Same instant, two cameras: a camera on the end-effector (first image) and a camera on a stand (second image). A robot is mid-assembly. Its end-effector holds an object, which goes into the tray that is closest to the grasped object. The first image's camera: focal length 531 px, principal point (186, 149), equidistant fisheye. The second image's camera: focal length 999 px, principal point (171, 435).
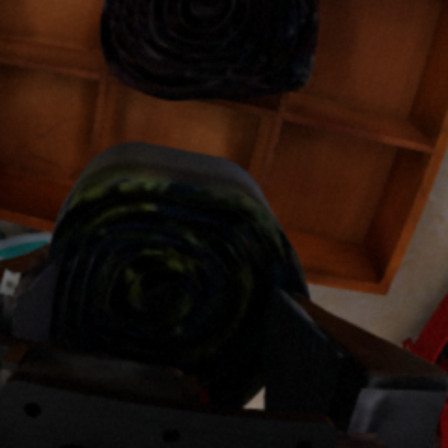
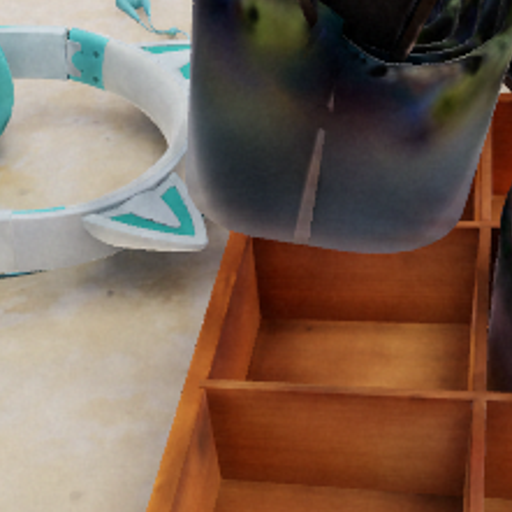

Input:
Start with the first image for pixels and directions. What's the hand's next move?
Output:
Swing the object's back end 3° left and 11° to the far side, pivoting on its leading end. Shift the object 1.0 mm left and 4.8 mm to the near side. Then slide it straight in.
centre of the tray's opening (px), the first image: (175, 177)
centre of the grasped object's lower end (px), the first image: (166, 243)
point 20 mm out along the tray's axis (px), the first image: (172, 195)
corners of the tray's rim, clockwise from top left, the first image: (106, 82), (276, 117), (236, 260), (86, 230)
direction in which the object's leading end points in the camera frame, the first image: [-0.03, -0.20, 0.98]
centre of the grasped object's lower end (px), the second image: (328, 162)
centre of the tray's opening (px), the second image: (349, 300)
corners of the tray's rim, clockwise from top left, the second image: (248, 226), (480, 227), (475, 393), (206, 380)
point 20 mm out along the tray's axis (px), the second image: (348, 251)
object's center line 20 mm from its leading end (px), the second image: (338, 102)
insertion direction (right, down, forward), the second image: [0.15, 0.68, 0.72]
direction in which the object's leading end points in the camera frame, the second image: [-0.02, 0.62, 0.79]
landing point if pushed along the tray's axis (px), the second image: (334, 302)
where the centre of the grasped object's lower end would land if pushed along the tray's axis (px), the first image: (176, 186)
